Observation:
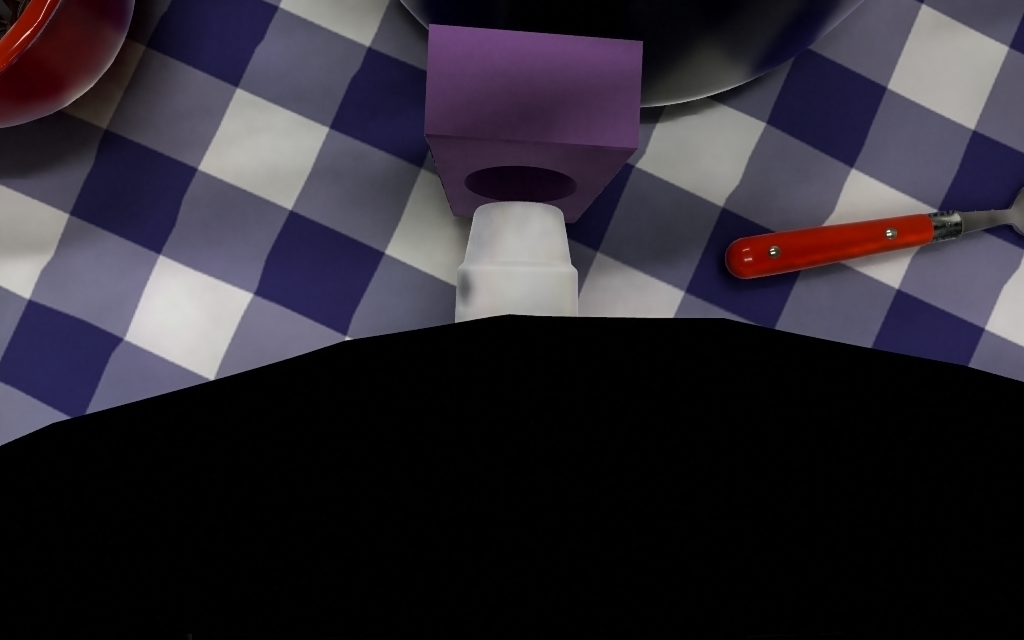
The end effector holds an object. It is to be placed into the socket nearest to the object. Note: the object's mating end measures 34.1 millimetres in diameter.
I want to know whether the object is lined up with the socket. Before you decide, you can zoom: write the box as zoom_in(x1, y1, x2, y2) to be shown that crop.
zoom_in(420, 130, 630, 340)
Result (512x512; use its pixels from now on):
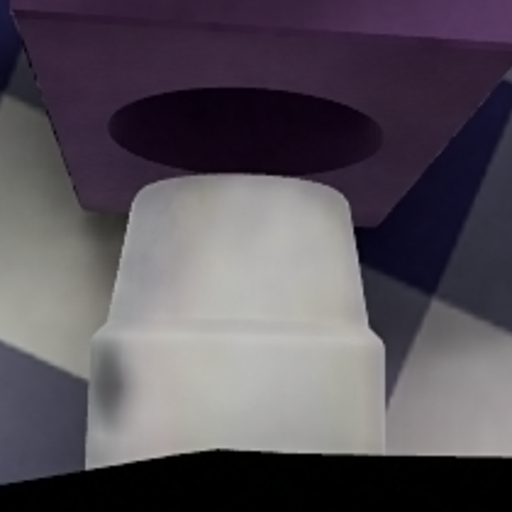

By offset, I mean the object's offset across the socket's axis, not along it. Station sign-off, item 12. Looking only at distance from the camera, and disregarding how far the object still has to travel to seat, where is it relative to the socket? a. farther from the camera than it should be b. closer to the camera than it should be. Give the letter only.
b

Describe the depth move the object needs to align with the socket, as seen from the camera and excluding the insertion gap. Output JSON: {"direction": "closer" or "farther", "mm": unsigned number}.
{"direction": "farther", "mm": 2.8}

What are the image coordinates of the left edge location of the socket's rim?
(108, 132)

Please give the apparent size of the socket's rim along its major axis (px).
276

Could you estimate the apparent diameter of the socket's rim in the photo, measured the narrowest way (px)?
89

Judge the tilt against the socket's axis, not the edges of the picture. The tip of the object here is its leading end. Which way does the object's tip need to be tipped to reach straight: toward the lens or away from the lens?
Away from the lens, by 5°.

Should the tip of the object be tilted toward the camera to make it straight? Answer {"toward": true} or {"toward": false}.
{"toward": false}

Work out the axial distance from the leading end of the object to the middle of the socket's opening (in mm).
7.7

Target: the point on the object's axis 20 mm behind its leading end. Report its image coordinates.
(237, 338)

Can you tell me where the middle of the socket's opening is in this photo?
(245, 138)

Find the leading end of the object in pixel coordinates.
(241, 188)

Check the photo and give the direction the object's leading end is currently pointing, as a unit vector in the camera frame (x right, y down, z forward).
[0.02, -1.00, -0.09]

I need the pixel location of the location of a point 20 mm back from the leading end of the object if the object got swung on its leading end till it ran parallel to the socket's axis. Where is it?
(234, 337)

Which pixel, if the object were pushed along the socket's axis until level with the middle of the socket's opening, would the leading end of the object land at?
(244, 131)

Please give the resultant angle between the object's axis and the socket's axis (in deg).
6
